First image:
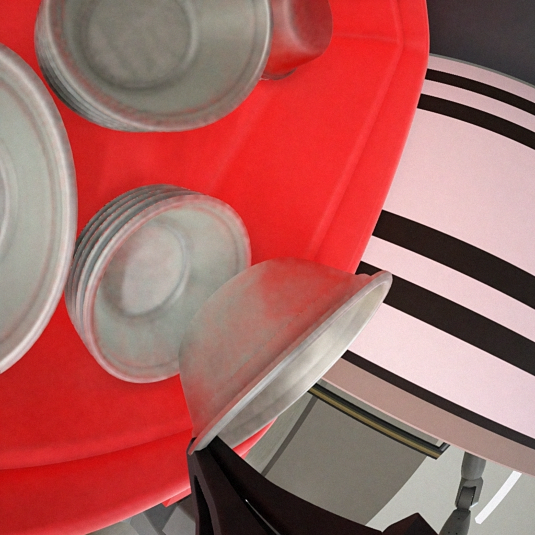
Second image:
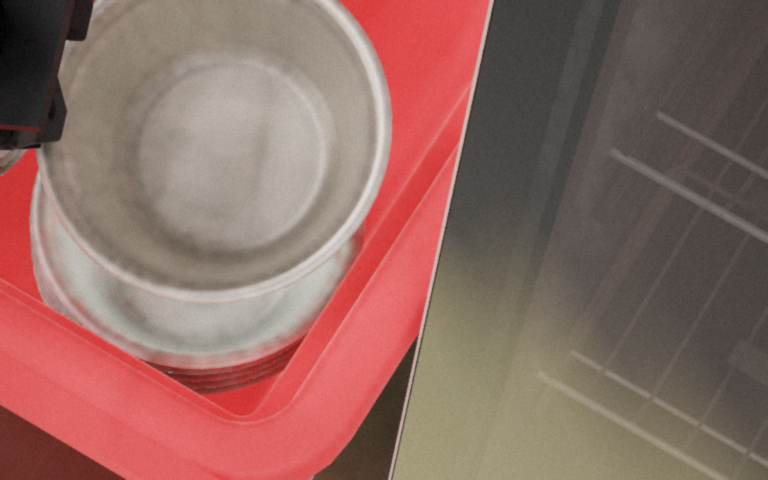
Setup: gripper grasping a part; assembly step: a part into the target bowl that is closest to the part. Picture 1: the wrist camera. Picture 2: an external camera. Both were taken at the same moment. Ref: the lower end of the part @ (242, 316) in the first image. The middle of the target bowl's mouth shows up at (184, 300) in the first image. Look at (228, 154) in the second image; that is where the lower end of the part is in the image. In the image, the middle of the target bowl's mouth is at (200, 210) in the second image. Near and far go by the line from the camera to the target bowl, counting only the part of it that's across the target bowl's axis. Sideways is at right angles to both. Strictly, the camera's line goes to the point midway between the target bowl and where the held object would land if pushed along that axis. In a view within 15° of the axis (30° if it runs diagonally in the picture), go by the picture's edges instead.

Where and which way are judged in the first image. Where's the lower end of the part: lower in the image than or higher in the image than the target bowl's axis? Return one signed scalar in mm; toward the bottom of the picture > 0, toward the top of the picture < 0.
-13.4
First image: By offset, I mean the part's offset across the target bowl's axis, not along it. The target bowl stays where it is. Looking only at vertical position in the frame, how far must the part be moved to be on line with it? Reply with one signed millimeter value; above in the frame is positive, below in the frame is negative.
-13.4 mm
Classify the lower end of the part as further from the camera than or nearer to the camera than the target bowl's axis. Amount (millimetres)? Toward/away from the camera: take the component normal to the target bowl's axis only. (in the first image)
2.5 mm further
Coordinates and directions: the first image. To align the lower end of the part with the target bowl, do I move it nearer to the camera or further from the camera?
Nearer
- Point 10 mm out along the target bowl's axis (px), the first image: (193, 307)
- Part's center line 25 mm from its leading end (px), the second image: (221, 142)
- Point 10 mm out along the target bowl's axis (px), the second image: (200, 201)
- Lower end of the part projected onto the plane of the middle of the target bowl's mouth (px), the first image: (197, 286)
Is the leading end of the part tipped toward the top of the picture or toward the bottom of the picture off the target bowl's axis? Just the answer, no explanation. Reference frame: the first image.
Up
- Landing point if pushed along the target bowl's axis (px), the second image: (226, 195)
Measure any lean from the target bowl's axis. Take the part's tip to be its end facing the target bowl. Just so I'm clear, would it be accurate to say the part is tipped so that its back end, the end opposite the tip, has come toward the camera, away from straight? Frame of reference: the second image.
Yes
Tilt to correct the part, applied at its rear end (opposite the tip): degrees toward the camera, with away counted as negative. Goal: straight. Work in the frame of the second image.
-12°
